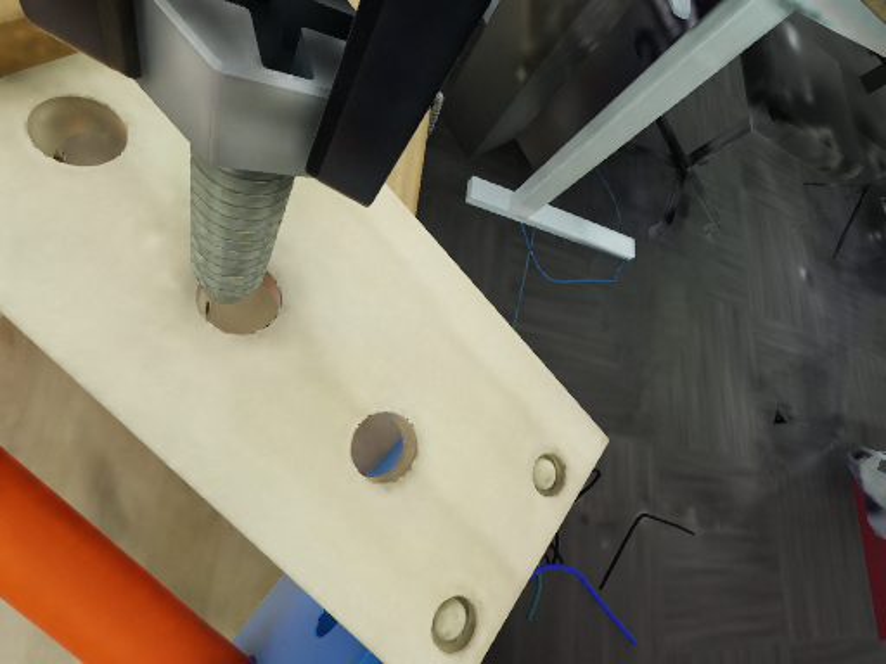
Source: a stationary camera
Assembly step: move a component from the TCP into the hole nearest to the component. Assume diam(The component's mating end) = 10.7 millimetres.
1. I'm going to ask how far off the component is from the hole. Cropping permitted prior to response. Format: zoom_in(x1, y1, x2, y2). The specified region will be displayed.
zoom_in(60, 110, 310, 360)
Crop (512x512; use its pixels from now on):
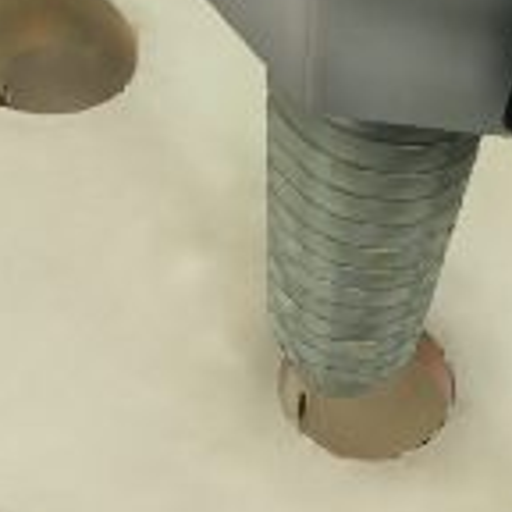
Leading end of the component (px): (340,363)
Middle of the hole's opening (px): (370,384)
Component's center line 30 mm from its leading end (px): (375,137)
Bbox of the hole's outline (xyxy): [282, 313, 451, 458]
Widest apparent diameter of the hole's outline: 170 px
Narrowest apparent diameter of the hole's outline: 143 px
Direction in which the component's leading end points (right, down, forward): [-0.50, 0.36, 0.79]
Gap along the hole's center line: 3.1 mm
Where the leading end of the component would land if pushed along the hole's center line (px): (343,374)
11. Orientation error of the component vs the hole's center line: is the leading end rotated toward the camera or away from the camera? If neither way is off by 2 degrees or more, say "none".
Toward
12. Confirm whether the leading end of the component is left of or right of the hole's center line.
Left
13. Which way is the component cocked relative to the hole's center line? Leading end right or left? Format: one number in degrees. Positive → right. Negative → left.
-9
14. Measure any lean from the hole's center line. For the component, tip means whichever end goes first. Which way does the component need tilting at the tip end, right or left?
Right
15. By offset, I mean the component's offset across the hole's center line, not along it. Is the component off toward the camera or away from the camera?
away from the camera
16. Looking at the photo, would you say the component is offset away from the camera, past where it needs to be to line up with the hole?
Yes
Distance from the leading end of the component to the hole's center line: 2.4 mm
